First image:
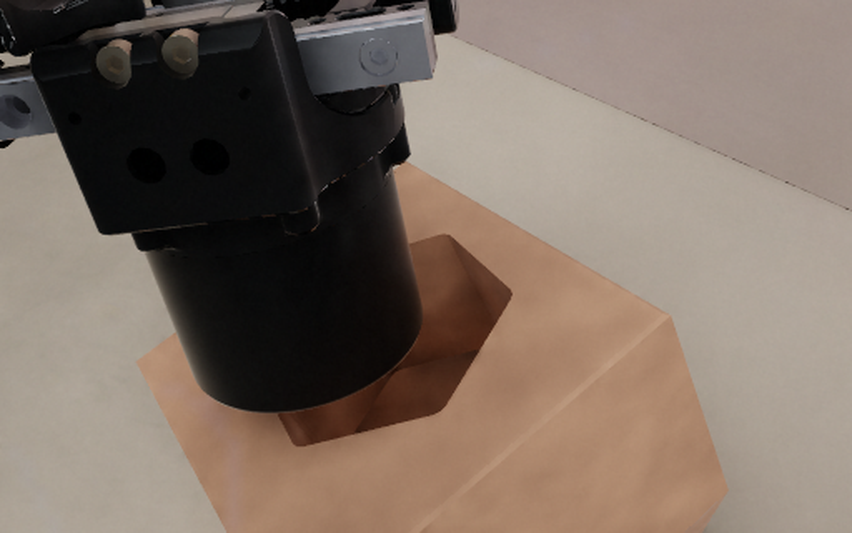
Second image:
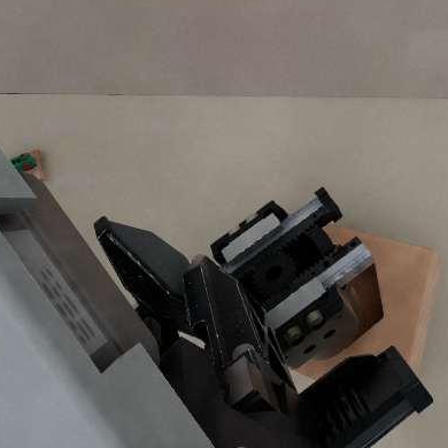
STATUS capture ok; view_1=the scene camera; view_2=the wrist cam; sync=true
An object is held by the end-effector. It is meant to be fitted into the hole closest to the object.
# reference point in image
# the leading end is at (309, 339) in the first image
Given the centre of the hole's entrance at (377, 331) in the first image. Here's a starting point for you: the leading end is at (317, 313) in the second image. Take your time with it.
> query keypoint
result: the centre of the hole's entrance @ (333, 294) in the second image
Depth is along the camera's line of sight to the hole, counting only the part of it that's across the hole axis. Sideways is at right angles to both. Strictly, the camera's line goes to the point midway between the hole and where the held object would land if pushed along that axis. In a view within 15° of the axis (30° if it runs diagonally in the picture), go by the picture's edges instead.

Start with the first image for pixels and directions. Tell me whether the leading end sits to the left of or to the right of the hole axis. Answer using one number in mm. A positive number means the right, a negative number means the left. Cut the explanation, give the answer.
-12.8
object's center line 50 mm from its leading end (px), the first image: (243, 118)
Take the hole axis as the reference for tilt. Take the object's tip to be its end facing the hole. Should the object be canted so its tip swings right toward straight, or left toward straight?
Right
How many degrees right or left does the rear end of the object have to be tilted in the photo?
15° left.
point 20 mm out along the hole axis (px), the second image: (321, 293)
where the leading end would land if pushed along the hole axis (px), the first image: (323, 358)
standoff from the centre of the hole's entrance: 6.2 mm
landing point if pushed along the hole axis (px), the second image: (321, 313)
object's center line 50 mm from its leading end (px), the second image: (288, 286)
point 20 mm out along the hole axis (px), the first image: (335, 265)
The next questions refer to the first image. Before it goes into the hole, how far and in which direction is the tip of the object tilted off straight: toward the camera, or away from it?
3° toward the camera
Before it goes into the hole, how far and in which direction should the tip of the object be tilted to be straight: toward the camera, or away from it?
3° away from the camera
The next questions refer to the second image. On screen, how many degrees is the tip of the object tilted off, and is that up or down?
15°, down
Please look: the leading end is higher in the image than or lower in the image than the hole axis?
lower
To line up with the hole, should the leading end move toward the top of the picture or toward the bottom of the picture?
up
